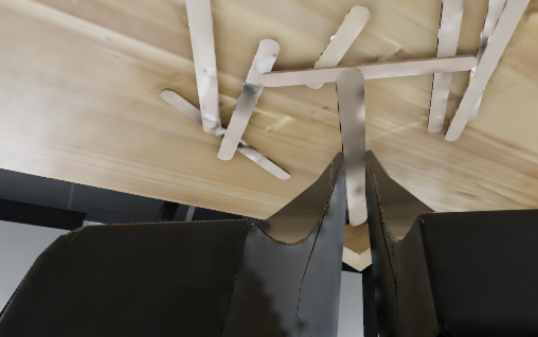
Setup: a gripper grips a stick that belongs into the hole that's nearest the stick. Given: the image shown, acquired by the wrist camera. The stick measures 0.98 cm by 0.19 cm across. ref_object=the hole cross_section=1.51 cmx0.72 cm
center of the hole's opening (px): (358, 217)
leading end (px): (358, 223)
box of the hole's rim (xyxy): [345, 210, 371, 223]
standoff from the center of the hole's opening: 0.85 cm
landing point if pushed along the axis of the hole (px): (358, 229)
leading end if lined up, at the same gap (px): (358, 211)
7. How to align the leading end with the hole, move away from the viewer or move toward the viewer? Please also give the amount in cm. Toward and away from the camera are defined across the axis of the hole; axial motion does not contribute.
away, 0.70 cm
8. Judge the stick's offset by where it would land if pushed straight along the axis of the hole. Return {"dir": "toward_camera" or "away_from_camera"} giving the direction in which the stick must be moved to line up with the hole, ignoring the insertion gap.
{"dir": "away_from_camera"}
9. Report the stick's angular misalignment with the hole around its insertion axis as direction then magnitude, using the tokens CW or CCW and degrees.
CCW 19
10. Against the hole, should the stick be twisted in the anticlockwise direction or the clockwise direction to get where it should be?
clockwise
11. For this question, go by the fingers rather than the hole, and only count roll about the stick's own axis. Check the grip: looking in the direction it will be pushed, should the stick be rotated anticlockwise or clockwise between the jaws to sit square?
It should be rotated clockwise between the jaws.
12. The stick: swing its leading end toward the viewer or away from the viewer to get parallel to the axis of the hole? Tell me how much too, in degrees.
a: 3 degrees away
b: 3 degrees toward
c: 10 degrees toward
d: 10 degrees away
a
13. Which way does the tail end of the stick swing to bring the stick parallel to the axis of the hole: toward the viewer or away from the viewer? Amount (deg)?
toward, 3 degrees
